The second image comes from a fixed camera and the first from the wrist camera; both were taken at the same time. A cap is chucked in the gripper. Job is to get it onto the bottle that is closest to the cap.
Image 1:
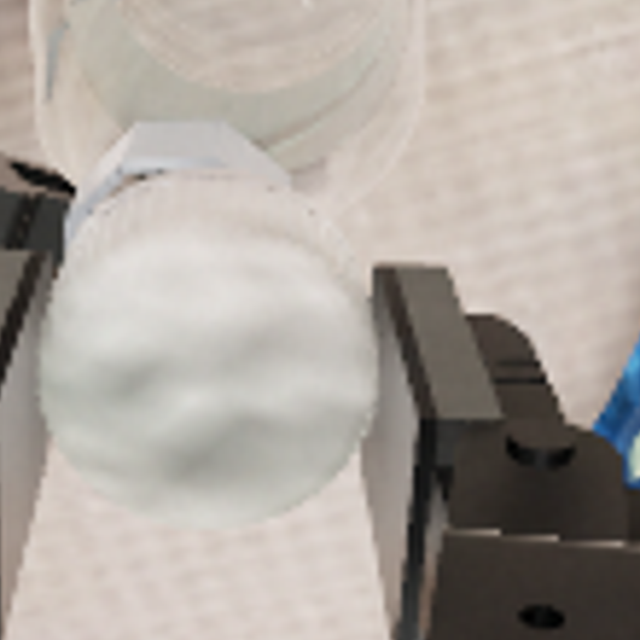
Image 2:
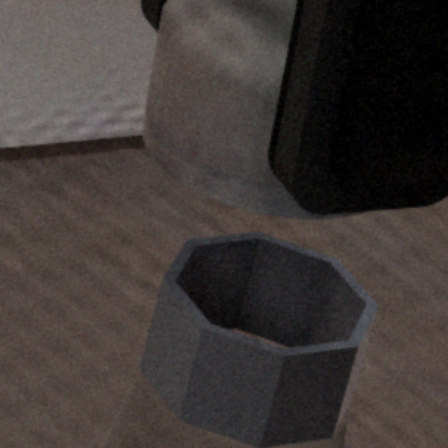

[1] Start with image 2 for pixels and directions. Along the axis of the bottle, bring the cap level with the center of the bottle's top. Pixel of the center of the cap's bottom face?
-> (243, 269)
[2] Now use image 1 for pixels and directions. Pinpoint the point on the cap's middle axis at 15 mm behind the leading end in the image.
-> (207, 378)
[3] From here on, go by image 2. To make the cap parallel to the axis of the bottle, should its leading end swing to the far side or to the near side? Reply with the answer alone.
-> Far side
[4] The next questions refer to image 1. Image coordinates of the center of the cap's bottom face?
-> (209, 315)
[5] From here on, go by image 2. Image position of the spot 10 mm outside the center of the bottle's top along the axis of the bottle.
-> (290, 222)
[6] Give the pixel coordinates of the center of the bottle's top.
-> (271, 292)
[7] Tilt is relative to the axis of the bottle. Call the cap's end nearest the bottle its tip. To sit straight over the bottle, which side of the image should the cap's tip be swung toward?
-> Left
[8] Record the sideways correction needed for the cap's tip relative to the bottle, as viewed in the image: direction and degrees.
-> Left, 3°
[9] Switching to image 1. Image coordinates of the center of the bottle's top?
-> (176, 262)
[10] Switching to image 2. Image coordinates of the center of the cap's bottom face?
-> (275, 151)
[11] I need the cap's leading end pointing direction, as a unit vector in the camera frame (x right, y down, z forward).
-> [-0.18, 0.85, 0.50]
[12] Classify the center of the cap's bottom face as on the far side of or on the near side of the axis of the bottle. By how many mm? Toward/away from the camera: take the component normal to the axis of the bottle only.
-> Far side, 3.4 mm
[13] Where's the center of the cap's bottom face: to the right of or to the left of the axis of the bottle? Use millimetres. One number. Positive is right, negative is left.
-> -3.8
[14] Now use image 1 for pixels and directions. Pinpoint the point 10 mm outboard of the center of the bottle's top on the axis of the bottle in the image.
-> (167, 299)
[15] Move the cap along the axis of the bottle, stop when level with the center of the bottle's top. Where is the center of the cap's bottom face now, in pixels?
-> (221, 252)
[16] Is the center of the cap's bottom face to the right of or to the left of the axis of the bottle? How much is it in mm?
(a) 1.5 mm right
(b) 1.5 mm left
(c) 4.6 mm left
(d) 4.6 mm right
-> d
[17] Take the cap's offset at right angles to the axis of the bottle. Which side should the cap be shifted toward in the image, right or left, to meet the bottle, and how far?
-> Left, 4.6 mm
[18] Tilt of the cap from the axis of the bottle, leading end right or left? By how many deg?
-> Left, 3°
